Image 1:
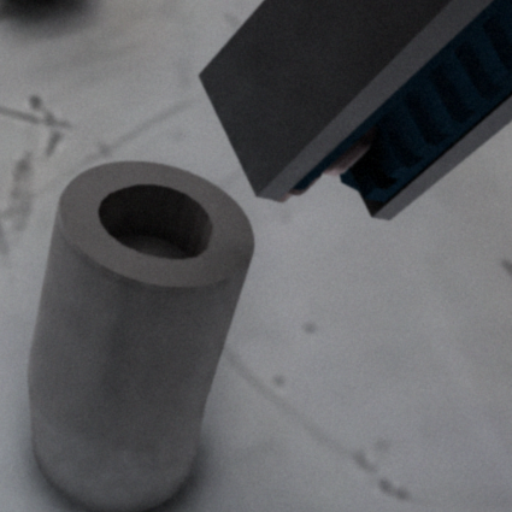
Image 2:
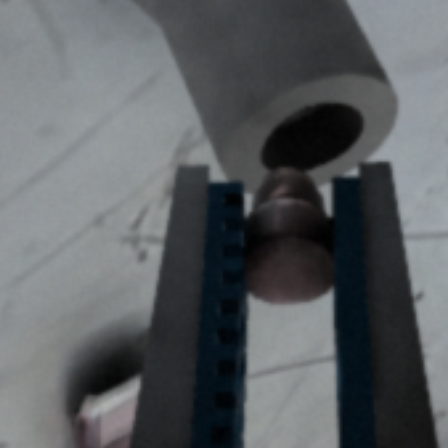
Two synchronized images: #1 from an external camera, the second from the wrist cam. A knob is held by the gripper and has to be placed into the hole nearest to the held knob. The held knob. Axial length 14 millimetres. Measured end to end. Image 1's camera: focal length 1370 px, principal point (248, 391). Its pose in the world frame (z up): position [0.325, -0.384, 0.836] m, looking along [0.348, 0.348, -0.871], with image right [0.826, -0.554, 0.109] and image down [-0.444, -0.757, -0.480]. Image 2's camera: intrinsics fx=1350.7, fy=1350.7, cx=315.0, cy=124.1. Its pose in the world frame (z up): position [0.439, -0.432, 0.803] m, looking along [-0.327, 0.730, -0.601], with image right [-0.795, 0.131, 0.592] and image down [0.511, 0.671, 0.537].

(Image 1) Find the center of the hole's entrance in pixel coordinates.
(158, 221)
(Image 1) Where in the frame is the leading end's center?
(265, 178)
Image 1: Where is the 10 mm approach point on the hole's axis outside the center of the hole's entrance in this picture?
(174, 154)
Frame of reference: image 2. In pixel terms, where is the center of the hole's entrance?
(312, 138)
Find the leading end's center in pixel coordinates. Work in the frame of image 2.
(287, 189)
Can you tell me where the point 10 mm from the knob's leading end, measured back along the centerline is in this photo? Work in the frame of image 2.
(286, 247)
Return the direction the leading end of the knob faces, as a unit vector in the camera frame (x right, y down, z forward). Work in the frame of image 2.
[-0.01, -0.62, 0.78]
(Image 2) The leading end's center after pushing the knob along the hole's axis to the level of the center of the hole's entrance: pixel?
(255, 119)
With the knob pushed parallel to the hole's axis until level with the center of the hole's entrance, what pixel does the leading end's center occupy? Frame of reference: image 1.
(242, 250)
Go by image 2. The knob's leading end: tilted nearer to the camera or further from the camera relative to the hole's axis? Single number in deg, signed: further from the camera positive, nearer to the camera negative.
21
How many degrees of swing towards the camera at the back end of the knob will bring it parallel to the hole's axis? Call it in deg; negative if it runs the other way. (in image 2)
-21
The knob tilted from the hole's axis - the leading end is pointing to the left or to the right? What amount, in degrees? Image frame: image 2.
16 degrees right
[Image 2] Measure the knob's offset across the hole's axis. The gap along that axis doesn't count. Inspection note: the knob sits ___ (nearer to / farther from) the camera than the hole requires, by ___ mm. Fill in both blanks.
Nearer to, 10 mm
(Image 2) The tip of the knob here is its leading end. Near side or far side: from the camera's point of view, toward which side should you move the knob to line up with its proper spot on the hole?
Far side
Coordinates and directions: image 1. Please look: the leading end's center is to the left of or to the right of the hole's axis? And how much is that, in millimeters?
11 mm right
